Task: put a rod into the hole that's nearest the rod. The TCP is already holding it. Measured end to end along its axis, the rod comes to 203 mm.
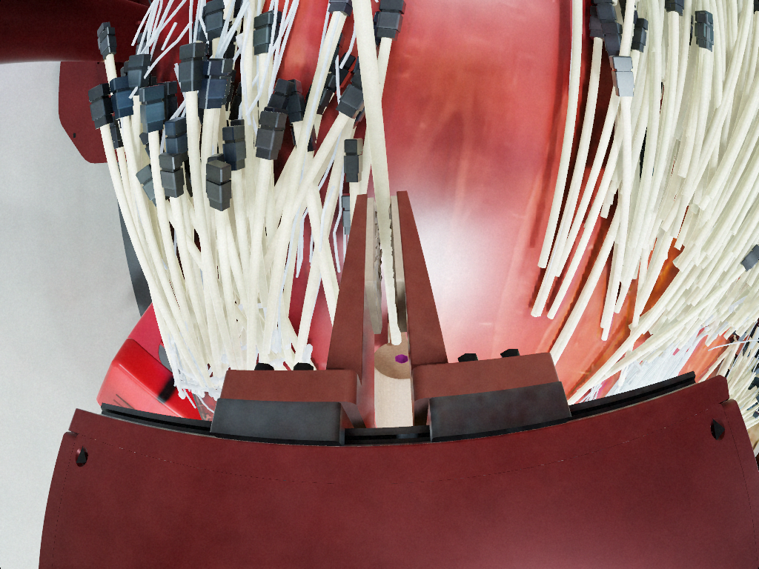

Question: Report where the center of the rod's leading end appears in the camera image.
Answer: (396, 341)
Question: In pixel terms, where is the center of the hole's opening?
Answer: (401, 358)
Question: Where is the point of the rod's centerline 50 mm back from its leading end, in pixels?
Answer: (389, 262)
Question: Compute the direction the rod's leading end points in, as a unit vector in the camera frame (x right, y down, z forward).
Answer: [0.09, 0.73, 0.68]
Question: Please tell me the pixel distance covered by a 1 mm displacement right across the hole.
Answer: 2.0
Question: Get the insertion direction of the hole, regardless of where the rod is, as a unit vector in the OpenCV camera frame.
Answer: [0.02, 0.88, 0.48]
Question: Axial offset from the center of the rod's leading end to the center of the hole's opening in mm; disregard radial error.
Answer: 9 mm
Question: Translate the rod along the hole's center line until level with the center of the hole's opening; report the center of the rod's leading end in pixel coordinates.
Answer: (396, 354)
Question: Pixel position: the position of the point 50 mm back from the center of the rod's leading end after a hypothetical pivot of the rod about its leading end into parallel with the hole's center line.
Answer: (396, 245)
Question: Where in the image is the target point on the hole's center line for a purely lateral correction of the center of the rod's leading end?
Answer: (401, 345)
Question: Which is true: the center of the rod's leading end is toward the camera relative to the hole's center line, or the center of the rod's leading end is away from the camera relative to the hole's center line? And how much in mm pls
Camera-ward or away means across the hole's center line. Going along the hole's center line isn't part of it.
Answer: away, 3 mm
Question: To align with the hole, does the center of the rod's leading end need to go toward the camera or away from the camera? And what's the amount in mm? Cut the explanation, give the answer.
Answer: toward, 3 mm
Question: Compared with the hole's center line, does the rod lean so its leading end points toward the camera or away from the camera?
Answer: away
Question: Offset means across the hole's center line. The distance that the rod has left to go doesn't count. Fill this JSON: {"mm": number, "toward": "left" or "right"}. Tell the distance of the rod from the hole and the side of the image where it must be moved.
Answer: {"mm": 3, "toward": "right"}
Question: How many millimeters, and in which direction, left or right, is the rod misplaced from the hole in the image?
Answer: 3 mm, left
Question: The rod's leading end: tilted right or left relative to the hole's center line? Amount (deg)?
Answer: right, 3 degrees
